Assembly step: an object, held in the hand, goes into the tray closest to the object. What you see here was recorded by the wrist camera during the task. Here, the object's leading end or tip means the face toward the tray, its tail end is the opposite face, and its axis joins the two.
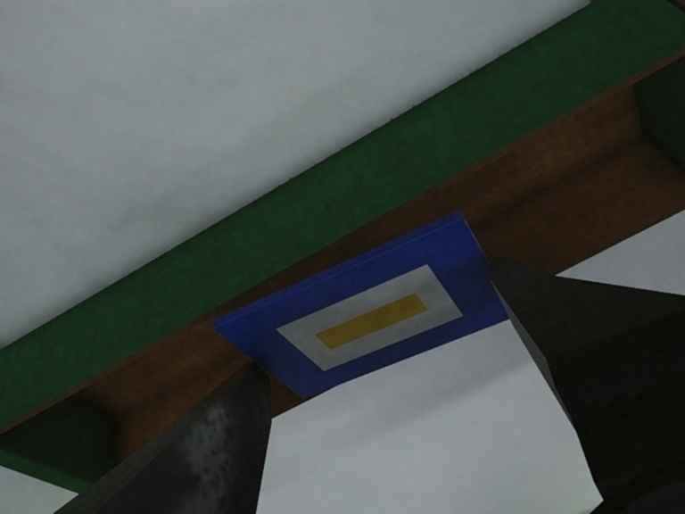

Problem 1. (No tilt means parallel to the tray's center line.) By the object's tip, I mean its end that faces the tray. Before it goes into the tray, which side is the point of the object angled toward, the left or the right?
It's angled toward the right.
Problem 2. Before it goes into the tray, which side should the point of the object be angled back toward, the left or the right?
It should be angled back toward the left.
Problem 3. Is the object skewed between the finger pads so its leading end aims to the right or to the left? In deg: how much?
0 deg
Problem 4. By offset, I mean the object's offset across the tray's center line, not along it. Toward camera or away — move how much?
9.1 mm away from the camera.
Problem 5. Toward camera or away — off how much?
9.1 mm toward the camera.
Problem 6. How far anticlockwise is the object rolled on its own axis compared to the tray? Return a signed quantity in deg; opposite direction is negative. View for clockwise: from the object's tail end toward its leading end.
1
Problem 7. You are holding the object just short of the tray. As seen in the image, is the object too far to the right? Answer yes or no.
Yes
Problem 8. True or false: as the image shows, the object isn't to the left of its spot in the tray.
True
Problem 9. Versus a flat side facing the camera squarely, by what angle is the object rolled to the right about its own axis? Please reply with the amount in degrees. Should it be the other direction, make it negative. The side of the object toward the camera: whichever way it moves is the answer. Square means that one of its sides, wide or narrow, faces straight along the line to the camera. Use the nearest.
-20
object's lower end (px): [369, 313]
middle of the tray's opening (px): [344, 318]
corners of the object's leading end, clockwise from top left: [212, 319], [459, 209], [515, 307], [302, 390]
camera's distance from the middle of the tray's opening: 18.6 cm
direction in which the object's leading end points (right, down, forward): [-0.11, -0.74, 0.67]
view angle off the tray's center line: 53 deg
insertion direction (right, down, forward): [-0.24, -0.70, 0.67]
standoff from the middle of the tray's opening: 7.8 mm
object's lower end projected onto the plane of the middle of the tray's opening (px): [361, 292]
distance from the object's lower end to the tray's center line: 11.6 mm
